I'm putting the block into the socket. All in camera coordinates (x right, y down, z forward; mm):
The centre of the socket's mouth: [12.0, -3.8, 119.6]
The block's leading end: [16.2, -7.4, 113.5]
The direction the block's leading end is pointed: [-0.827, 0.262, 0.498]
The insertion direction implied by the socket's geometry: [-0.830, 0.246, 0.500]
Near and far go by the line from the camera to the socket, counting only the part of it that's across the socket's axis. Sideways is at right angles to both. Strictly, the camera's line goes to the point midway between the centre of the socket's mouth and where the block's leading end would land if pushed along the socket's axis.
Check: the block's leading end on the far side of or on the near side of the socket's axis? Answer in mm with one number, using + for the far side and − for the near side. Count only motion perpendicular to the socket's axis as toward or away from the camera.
-2.7

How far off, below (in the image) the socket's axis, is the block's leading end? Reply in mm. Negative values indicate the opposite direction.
-2.4

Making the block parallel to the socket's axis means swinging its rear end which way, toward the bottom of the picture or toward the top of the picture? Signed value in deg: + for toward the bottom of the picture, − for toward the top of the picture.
1
